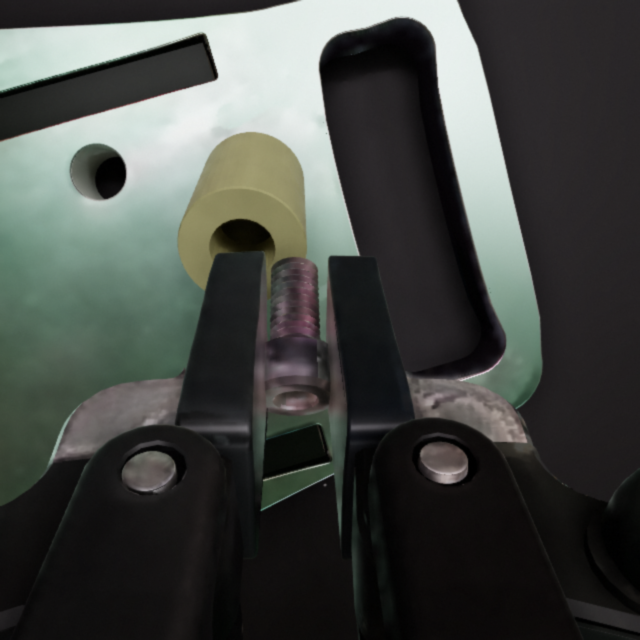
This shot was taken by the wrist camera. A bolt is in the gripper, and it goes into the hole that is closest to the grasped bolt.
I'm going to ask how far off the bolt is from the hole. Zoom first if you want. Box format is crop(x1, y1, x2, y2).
crop(170, 130, 480, 440)
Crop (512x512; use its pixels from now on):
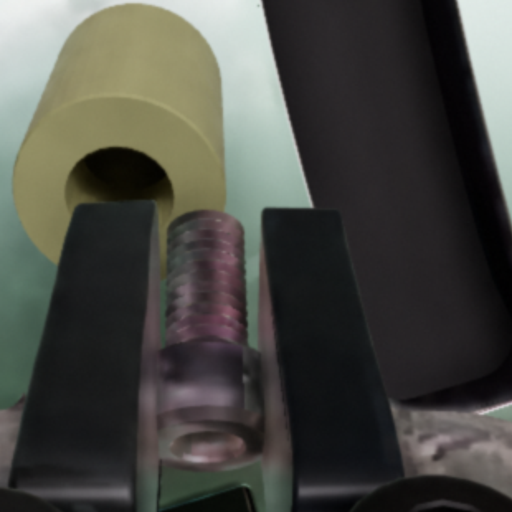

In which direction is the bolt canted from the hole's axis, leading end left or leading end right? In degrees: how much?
left, 3°

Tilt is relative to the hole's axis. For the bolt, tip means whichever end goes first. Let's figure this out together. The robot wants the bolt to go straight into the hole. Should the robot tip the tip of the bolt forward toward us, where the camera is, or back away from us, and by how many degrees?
Back away from us, 25 degrees.

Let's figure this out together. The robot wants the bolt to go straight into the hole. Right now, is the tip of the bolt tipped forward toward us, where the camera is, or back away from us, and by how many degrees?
Forward toward us, 25 degrees.
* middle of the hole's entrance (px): (119, 197)
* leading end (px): (205, 234)
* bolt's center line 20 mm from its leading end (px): (207, 411)
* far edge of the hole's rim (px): (116, 245)
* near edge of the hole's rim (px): (122, 146)
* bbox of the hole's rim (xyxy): [64, 146, 174, 245]
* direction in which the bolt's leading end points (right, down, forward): [-0.03, -0.85, 0.53]
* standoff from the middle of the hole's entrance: 8.0 mm
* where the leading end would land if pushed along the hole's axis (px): (205, 199)
